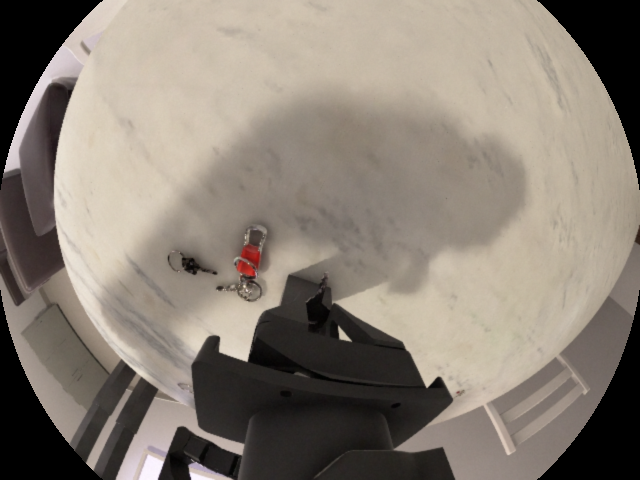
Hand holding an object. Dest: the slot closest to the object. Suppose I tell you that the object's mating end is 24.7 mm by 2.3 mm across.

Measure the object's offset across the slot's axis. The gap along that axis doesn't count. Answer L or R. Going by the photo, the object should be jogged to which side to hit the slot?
L
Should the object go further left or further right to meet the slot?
left
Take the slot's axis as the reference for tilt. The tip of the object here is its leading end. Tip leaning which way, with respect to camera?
Toward the camera.
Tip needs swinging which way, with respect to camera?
Away from the camera.
